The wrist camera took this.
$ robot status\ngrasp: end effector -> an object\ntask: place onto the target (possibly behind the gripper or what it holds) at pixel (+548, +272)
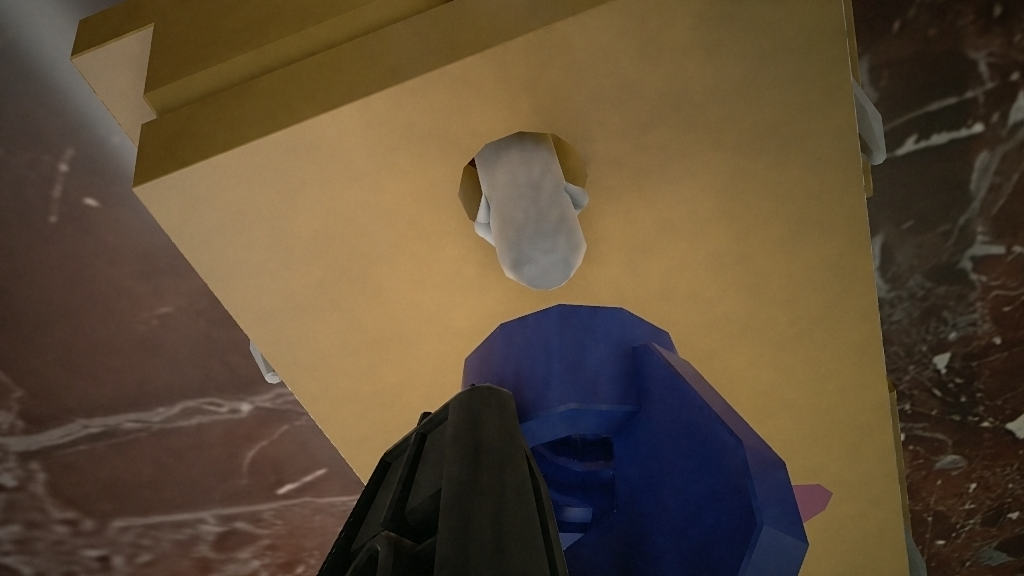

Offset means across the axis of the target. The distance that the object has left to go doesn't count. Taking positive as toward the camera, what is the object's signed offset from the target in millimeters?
-3.0 mm
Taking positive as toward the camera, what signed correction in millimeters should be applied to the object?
+3.0 mm
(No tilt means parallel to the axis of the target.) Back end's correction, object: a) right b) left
a
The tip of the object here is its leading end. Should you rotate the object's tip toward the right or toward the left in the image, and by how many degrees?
Toward the left, 7°
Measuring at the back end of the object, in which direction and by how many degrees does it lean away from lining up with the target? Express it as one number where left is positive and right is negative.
+7°
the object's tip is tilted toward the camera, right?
no
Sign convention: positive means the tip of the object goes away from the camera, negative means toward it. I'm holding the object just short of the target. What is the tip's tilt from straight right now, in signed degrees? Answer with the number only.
2
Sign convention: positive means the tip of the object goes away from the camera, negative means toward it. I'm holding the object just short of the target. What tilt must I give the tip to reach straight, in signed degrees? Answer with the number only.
-2
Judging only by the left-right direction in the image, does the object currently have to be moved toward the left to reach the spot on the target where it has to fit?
No
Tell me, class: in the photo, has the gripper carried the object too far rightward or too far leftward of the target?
It has carried it too far leftward.
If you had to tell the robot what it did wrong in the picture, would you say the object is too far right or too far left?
I'd say it's too far left.
